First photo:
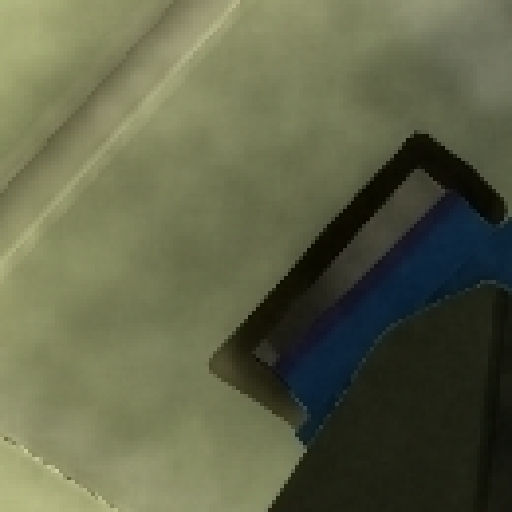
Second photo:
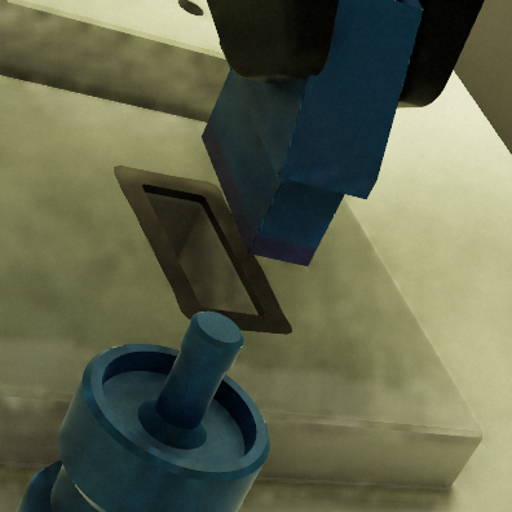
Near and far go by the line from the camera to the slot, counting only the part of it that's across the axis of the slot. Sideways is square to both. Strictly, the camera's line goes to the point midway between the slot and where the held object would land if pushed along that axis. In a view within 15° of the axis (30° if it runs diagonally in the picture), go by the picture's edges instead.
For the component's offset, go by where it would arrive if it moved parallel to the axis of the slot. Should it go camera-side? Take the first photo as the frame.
No.
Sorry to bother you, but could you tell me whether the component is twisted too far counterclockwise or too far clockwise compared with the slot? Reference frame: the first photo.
Clockwise
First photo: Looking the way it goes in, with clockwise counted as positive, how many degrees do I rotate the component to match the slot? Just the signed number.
-5
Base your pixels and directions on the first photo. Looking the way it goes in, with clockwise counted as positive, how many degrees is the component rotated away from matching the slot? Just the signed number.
+5
